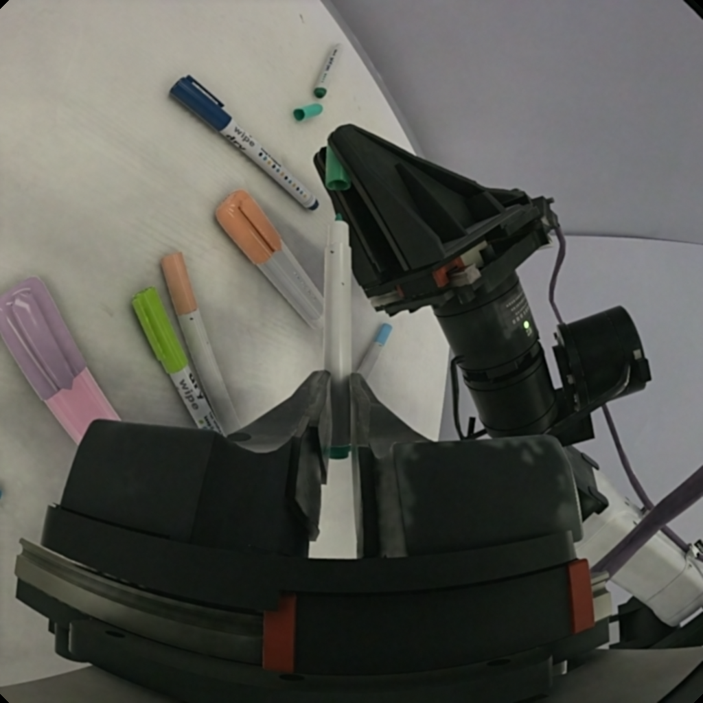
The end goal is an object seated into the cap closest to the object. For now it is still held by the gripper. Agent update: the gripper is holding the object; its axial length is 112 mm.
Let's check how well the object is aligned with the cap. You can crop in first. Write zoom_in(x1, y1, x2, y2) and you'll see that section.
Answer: zoom_in(270, 150, 410, 290)
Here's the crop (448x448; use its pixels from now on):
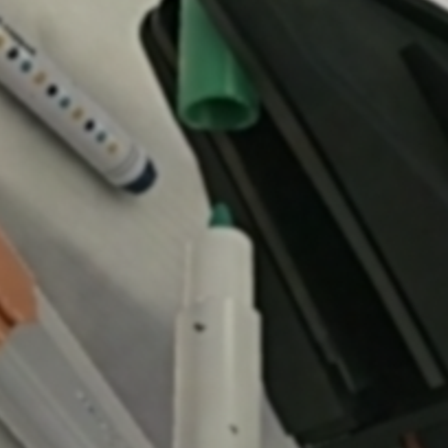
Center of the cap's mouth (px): [218, 113]
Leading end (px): [219, 204]
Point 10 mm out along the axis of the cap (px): [217, 170]
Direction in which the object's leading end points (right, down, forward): [0.00, -0.99, 0.11]
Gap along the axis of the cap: 14.3 mm
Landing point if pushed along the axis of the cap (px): [220, 123]
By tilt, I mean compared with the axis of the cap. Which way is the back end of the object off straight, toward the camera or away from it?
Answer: Toward the camera, by 5°.
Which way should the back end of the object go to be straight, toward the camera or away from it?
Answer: Away from the camera, by 5°.
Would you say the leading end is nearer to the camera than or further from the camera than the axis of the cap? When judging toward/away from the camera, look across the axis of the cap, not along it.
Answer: Further
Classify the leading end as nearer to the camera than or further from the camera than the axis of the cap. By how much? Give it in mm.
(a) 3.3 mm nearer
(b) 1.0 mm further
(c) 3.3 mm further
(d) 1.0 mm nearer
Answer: c
